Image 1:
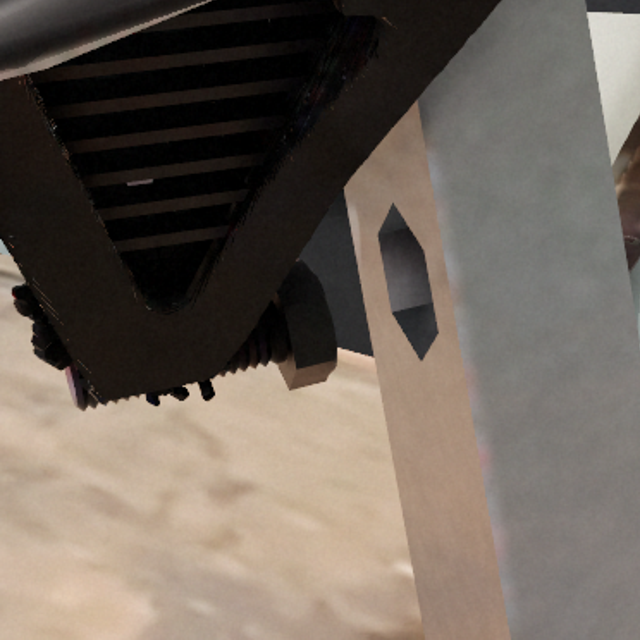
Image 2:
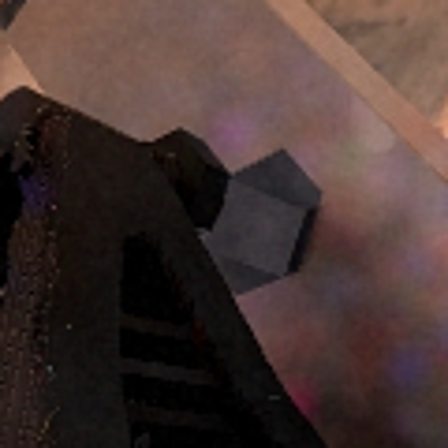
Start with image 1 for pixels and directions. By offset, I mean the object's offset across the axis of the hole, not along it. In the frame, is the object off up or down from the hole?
down
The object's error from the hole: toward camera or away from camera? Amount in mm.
Toward camera, 1 mm.
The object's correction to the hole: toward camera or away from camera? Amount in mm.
Away from camera, 1 mm.
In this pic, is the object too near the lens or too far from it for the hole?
Too near
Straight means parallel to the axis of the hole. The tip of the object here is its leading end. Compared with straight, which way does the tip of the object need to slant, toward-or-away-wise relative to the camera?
Away from the camera
